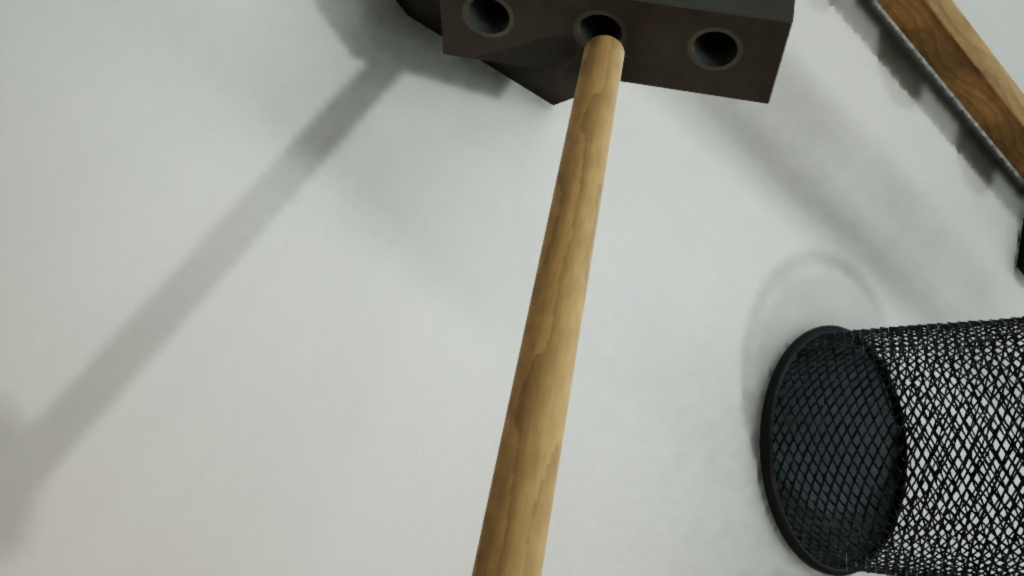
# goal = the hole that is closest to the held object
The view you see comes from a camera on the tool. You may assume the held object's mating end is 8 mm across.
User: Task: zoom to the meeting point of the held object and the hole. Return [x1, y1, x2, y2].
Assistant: [550, 0, 730, 180]
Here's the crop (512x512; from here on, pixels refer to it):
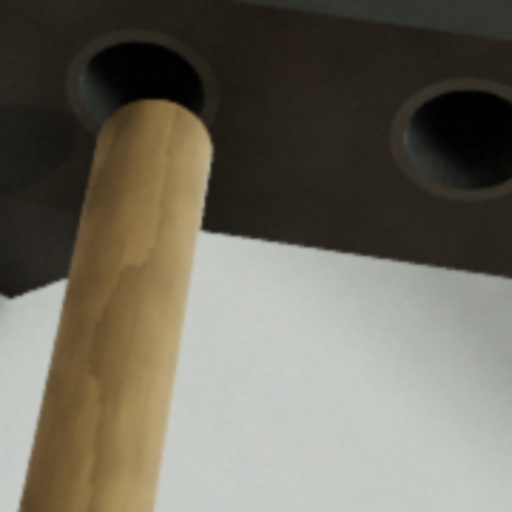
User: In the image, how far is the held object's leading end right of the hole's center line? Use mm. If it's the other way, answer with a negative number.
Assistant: 1.8
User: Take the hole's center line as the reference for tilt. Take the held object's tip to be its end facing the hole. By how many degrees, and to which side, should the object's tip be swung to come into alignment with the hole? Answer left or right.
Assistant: 2 degrees, right
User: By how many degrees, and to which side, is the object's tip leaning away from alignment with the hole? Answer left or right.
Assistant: 2 degrees, left
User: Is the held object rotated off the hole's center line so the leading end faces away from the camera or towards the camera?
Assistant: Away
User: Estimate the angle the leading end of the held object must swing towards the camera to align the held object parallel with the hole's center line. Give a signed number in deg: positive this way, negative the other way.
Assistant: 10
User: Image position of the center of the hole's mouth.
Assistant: [142, 92]
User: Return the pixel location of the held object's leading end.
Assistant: [155, 141]
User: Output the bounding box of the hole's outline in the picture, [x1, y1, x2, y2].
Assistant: [79, 41, 204, 141]
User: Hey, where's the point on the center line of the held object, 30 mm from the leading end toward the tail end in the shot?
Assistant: [108, 393]
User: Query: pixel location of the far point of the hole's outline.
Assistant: [130, 140]
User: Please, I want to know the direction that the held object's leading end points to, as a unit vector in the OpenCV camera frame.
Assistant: [0.16, -0.69, 0.71]
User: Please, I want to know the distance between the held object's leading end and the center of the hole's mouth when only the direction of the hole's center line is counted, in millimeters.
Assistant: 4.8 mm
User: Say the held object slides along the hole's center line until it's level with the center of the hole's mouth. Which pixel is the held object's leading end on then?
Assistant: [166, 96]
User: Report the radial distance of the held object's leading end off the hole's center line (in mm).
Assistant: 1.8 mm
